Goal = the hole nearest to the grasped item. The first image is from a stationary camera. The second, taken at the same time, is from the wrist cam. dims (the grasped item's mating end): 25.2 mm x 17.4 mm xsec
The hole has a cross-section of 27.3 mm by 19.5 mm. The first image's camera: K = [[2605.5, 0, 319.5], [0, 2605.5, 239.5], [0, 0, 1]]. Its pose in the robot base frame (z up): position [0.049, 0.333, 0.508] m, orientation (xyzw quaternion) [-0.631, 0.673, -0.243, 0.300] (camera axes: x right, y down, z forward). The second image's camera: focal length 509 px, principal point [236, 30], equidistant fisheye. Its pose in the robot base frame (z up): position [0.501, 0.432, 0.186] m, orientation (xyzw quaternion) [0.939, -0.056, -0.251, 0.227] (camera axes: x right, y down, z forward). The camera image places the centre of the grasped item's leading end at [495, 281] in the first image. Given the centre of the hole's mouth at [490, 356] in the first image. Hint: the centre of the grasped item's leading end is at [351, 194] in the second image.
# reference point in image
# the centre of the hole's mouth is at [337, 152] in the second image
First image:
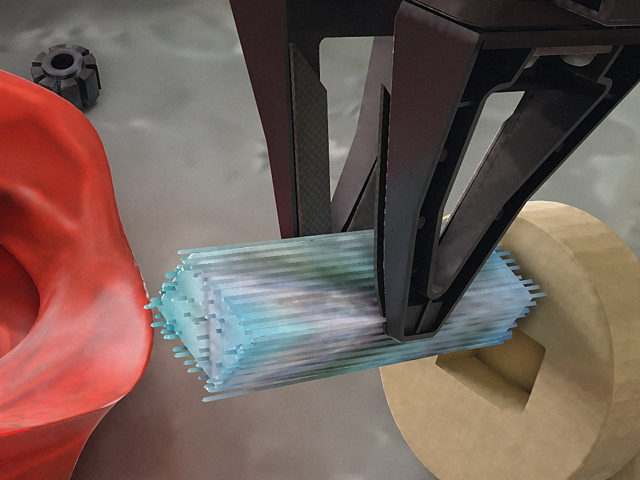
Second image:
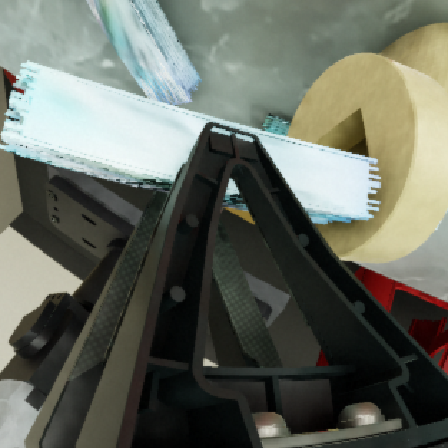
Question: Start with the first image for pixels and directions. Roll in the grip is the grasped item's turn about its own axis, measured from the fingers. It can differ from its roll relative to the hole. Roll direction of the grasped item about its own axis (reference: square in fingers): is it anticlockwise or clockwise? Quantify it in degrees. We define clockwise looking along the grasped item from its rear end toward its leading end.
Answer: clockwise, 22.7 degrees
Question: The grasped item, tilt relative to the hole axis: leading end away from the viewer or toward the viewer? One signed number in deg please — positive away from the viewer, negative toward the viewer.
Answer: 0.7
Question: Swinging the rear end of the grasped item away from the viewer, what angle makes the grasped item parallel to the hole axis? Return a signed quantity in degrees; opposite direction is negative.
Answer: 0.7
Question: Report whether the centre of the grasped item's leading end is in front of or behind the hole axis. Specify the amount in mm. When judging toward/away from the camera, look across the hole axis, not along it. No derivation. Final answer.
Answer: in front, 6 mm
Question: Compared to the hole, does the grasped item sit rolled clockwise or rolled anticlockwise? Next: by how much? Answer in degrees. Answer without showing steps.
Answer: clockwise, 17.7 degrees
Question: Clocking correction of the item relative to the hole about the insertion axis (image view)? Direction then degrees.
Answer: CCW 17.7 deg
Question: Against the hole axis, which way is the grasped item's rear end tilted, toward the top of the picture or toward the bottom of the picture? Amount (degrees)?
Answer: up, 0.1 degrees
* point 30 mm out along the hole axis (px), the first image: [405, 371]
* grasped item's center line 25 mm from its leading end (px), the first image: [425, 291]
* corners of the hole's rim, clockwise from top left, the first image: [460, 291], [547, 347], [519, 422], [434, 364]
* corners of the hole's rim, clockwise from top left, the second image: [309, 146], [360, 106], [370, 160], [315, 196]
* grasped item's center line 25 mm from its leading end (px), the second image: [282, 180]
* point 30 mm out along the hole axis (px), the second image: [259, 131]
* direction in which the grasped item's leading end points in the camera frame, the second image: [0.87, 0.32, 0.38]
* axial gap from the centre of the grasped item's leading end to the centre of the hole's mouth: 1 mm
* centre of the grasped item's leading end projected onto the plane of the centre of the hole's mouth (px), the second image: [354, 195]
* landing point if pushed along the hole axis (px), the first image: [498, 280]
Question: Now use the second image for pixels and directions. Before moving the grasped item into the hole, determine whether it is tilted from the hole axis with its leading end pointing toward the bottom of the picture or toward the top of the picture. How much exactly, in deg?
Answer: up, 0.7 degrees
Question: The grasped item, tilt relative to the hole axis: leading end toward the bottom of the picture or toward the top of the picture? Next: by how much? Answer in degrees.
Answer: up, 0.7 degrees
